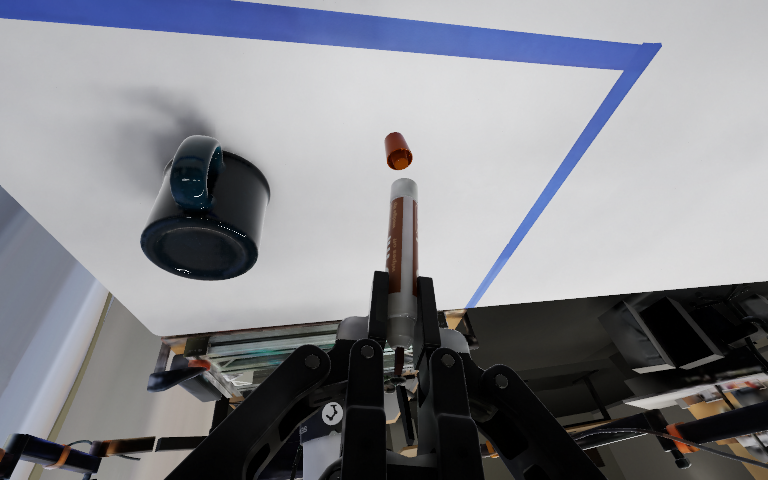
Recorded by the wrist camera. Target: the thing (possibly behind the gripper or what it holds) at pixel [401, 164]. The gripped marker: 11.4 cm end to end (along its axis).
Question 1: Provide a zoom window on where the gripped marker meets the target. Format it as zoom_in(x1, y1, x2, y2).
zoom_in(360, 130, 460, 230)
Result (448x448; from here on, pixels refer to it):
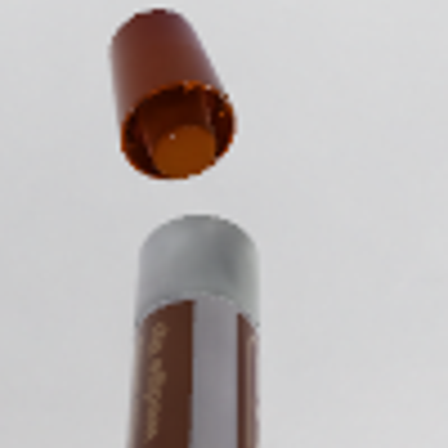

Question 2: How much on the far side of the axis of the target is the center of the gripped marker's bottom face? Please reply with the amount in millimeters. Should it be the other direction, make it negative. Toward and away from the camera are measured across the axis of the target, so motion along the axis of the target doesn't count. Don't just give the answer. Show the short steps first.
Leading end at (198,261), target at (185,154)
Gap along the axis ≈ 20.1 mm
Pushed straight on, it lands at (172,175)
Its miss has a component of 15.6 px further from the camera
Scale that way ≈ 5.25 px/mm
Offset = 15.6 / 5.25 = 3.0 mm
=> 3.0

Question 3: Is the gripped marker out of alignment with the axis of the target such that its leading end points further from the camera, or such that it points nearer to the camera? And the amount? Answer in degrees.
4° further

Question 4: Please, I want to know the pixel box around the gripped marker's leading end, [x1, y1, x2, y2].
[137, 213, 260, 307]

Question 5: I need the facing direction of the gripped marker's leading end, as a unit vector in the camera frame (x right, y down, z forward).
[0.06, -0.77, 0.64]

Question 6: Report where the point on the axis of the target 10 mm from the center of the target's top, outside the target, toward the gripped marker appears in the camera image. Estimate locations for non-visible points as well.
(198,195)

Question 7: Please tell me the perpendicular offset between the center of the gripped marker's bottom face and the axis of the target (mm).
4.1
